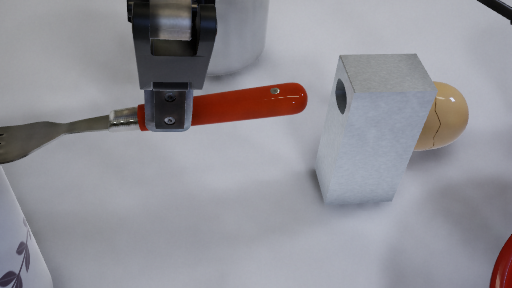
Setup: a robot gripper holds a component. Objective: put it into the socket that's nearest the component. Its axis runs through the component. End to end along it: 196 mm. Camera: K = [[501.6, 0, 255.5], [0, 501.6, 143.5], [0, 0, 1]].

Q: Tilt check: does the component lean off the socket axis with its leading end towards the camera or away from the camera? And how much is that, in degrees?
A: 4° towards

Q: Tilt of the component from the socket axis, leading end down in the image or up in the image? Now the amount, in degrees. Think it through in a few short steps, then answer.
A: Leading end at (307, 96)
50 mm back along its center line: (210, 109)
If it were straight, that would be at (209, 99)
The difference has a component of 10.5 px down in the image
At about 1.99 px/mm, that's 10.5 / 1.99 = 5.3 mm
Its rear end leans asin(5.3 / 50) = 6° that way, so its leading end points up in the image
Answer: 6° up
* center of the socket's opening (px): (340, 96)
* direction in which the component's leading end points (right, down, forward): [0.99, -0.14, 0.05]
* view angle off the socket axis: 73°
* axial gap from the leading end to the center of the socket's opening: 17.4 mm
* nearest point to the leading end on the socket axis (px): (307, 97)
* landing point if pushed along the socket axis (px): (340, 95)
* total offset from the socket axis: 1.1 mm
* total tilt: 7°
